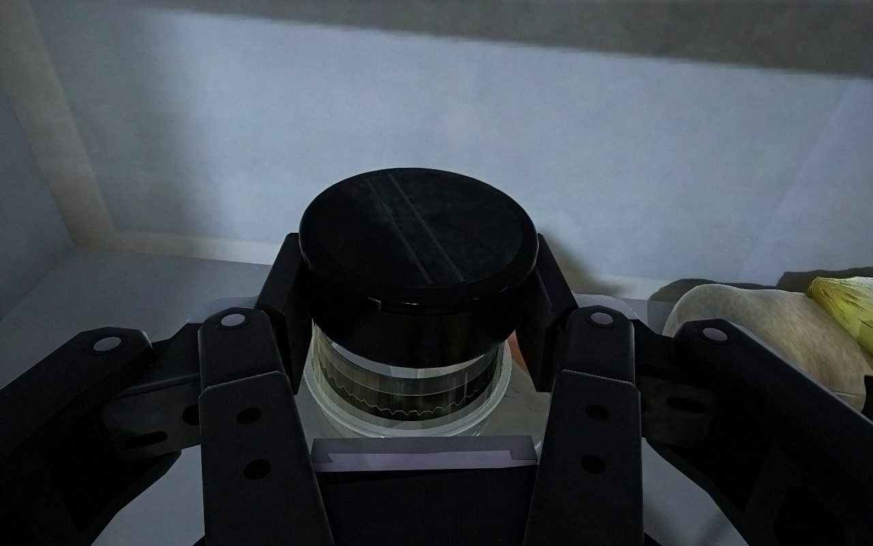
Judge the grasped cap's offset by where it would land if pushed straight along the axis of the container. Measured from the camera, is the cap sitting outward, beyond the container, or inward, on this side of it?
Outward
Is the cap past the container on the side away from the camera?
Yes
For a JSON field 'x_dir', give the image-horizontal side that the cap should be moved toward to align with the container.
left
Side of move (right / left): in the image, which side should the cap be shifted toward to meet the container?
Left
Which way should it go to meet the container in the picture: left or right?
Left
